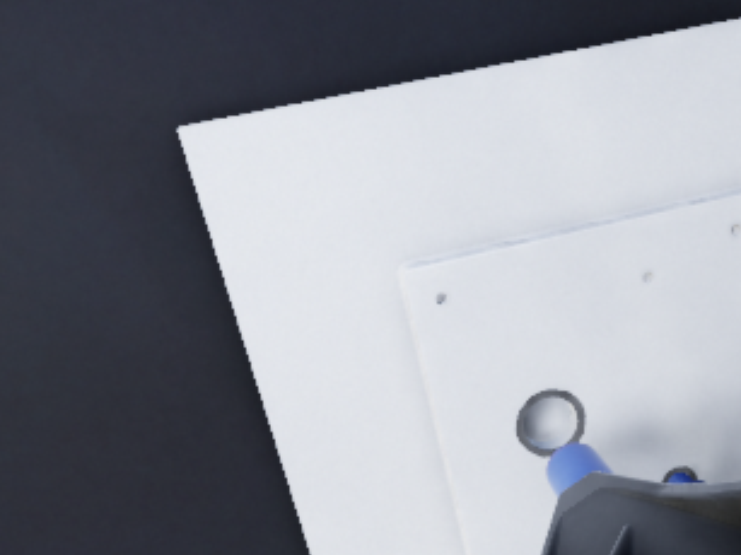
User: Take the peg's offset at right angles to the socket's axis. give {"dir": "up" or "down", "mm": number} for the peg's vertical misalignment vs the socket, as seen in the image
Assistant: {"dir": "down", "mm": 6}

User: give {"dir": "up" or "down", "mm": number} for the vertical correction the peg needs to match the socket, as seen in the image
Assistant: {"dir": "up", "mm": 6}
